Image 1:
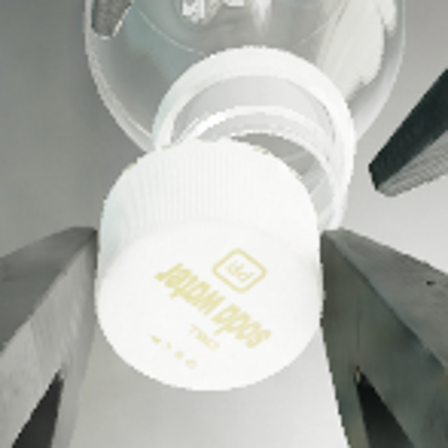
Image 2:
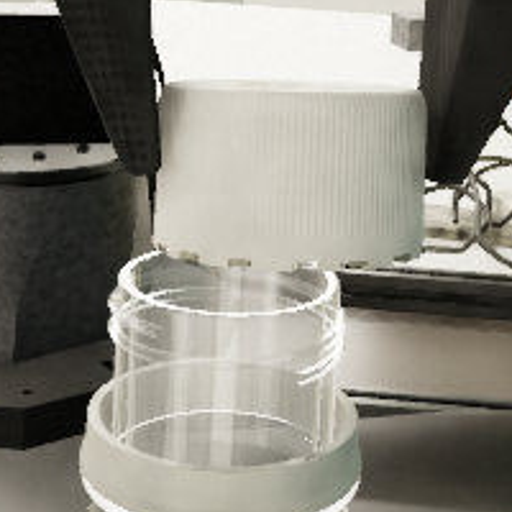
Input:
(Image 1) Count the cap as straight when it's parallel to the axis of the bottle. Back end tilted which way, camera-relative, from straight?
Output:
Away from the camera.
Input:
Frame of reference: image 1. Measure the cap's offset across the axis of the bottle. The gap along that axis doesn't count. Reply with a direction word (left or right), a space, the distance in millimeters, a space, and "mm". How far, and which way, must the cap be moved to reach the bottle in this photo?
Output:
right 6.8 mm
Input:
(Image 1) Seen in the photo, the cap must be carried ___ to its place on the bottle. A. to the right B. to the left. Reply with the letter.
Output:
A
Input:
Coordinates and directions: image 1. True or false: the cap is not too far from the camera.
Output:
False
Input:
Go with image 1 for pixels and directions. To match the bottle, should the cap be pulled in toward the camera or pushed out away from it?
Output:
Pulled in
